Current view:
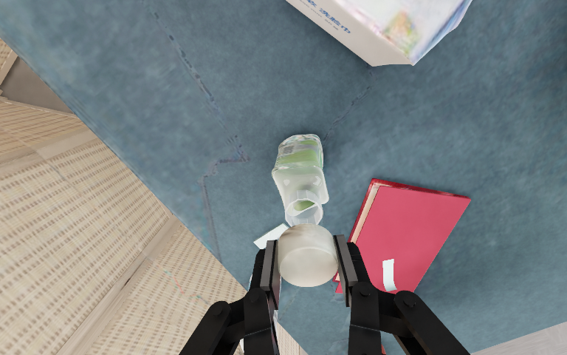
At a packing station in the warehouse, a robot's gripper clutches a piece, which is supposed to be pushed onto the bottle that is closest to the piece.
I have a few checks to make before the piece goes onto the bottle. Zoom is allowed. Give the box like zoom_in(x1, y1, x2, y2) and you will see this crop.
zoom_in(240, 150, 380, 290)
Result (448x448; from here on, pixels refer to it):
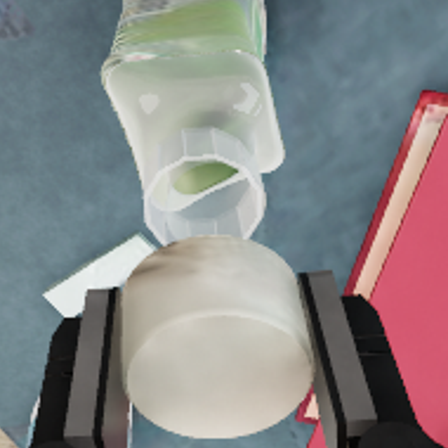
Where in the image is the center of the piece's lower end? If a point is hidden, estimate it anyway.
(209, 302)
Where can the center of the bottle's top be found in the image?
(203, 207)
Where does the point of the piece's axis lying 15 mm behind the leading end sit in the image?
(216, 359)
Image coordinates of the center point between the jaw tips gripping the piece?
(213, 329)
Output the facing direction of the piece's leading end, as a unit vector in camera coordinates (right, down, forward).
[0.00, -0.50, 0.86]
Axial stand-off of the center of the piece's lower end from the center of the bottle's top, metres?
0.0431 m
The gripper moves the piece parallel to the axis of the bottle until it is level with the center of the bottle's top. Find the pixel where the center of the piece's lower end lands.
(198, 196)
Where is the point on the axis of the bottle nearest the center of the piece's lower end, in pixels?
(215, 315)
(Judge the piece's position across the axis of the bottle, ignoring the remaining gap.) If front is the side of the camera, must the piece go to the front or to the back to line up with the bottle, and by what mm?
To the back, 3.6 mm.
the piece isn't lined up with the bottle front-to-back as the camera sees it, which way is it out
forward, toward the camera
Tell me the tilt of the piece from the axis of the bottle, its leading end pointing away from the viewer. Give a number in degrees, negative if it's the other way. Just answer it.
-6.6
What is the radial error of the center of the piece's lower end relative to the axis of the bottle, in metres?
0.0037 m
